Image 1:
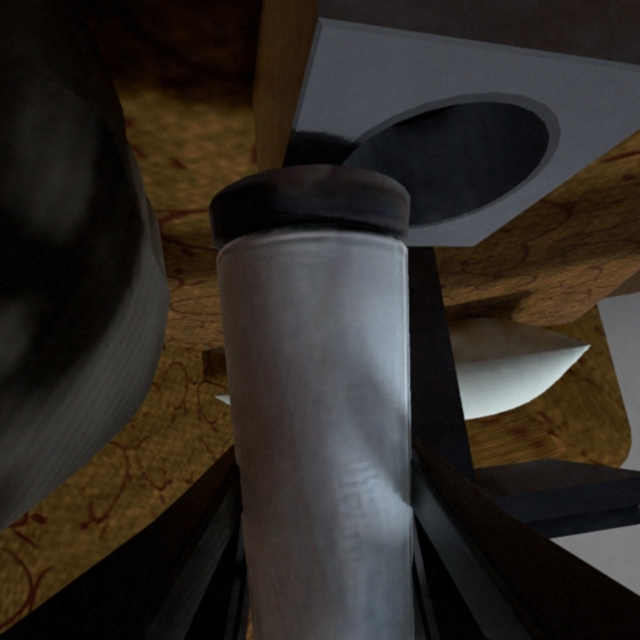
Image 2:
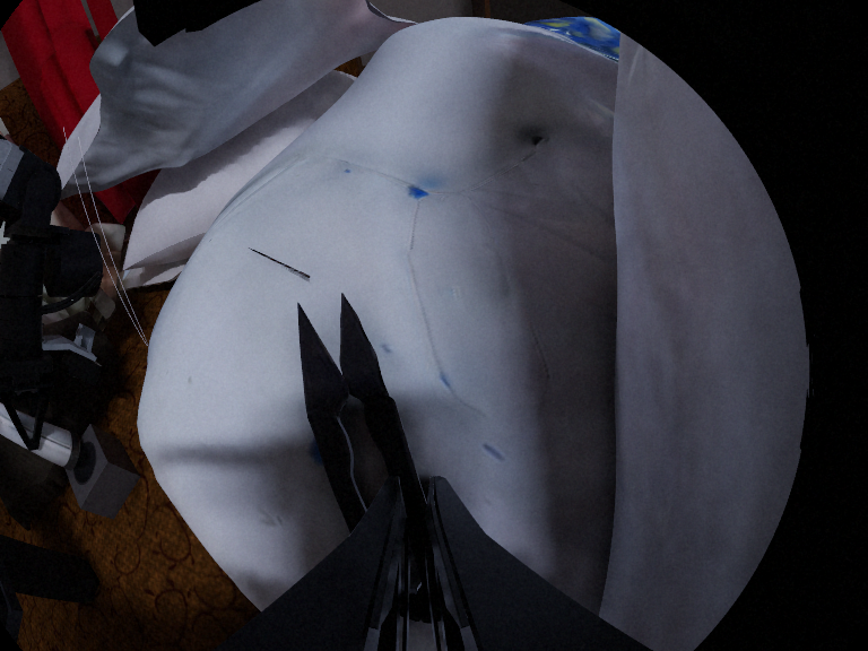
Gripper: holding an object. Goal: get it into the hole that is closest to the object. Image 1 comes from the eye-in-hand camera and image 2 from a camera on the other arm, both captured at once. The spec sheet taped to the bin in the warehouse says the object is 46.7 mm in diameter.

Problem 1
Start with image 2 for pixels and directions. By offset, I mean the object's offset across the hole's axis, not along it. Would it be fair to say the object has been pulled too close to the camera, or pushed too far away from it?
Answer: pushed
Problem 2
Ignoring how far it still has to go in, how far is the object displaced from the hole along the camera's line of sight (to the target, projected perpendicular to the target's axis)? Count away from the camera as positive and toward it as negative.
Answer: +30 mm
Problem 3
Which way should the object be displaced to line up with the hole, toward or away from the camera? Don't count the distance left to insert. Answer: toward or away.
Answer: toward
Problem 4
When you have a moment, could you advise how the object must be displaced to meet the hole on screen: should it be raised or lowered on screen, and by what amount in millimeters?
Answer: Lowered, 6 mm
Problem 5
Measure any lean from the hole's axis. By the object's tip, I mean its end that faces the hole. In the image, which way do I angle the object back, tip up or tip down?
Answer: Tip down
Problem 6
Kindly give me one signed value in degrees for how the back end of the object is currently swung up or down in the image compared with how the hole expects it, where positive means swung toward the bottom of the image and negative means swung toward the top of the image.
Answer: +4°
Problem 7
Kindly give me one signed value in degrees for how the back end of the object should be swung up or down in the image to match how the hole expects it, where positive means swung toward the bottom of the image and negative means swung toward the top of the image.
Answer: -4°
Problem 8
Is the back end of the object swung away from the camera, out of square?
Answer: Yes
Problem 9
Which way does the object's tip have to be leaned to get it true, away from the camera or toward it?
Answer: Away
